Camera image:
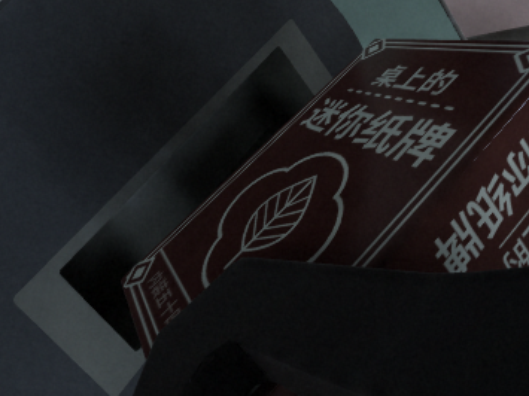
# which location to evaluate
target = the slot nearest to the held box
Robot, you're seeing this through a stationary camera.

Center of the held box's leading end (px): (289, 185)
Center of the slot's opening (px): (216, 180)
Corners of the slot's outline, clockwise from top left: (278, 45), (328, 115), (136, 352), (57, 272)
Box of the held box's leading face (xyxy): [118, 37, 424, 355]
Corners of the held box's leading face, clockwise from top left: (118, 279), (374, 37), (424, 111), (191, 355)
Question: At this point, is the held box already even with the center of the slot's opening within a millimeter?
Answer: No
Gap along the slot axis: 21.0 mm
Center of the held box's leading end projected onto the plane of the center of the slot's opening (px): (229, 175)
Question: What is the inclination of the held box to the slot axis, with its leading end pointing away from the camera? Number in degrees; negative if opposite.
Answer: +9
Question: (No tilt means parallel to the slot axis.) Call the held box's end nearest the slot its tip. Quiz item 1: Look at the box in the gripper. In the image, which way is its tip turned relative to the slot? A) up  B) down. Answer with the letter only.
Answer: A
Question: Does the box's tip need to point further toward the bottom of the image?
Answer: Yes
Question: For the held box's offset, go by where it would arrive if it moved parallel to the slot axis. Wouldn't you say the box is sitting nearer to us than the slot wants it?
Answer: No
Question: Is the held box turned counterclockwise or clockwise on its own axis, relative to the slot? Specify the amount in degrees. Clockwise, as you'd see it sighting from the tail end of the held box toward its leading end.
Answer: Counterclockwise, 1°
